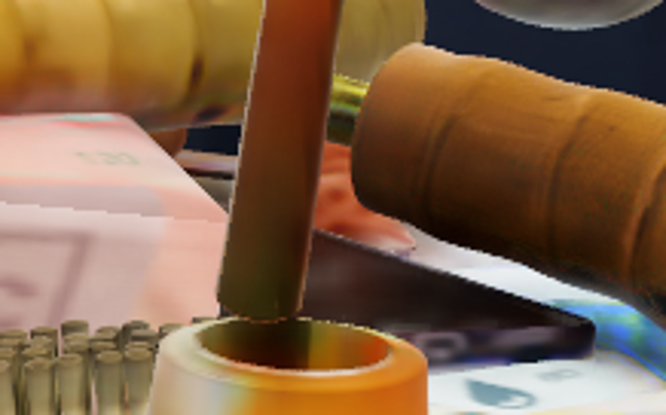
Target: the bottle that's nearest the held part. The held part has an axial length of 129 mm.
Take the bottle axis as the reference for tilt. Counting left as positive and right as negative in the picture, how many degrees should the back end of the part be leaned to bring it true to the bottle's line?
8.3°

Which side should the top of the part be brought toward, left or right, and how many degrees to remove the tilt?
Left, 8.3°

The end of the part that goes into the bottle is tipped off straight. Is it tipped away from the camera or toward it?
away

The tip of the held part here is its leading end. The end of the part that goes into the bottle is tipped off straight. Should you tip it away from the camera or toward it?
toward

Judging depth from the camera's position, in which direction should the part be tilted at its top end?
Away from the camera's position

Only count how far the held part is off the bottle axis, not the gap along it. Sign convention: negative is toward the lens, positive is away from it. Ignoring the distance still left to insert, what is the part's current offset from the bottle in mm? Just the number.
4

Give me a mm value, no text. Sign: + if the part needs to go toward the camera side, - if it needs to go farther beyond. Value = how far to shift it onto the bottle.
4

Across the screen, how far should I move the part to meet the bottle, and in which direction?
3 mm to the right

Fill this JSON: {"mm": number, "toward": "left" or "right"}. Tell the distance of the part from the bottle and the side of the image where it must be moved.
{"mm": 3, "toward": "right"}

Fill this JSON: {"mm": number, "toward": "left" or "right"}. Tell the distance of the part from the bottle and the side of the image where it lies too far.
{"mm": 3, "toward": "left"}
